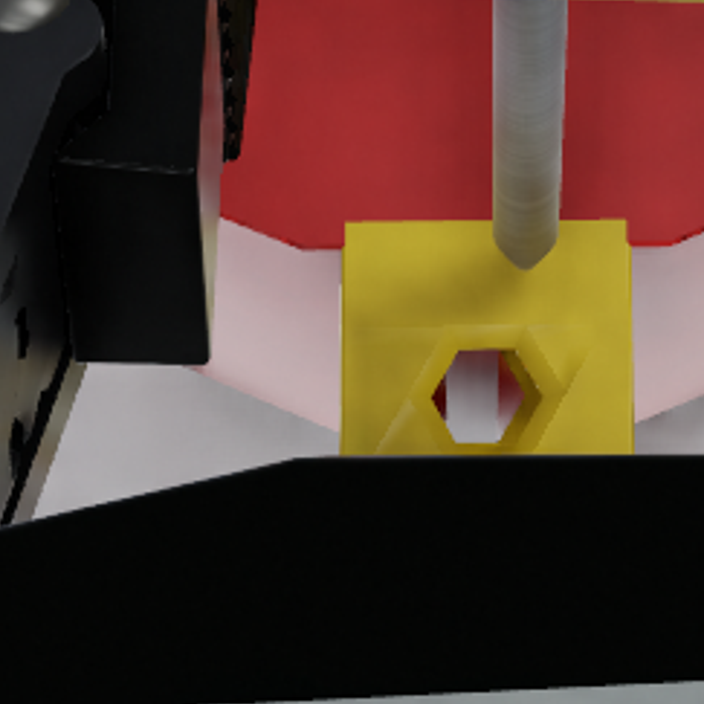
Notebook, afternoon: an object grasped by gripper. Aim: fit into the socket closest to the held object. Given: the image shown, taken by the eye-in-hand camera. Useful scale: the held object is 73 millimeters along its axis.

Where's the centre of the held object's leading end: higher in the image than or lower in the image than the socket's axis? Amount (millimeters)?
higher, 7.9 mm
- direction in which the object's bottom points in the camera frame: [-0.03, 0.50, 0.87]
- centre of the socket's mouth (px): [486, 394]
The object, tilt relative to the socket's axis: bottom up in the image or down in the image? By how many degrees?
down, 10 deg
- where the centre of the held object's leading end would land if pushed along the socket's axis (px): [524, 265]
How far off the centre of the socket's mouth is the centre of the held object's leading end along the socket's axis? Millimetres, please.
Hard to tell from nearly end-on: about 0 to 18 mm. A look from the side would settle it.
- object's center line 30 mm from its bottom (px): [528, 59]
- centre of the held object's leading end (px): [524, 260]
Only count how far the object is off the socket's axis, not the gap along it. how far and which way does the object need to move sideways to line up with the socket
2.3 mm left
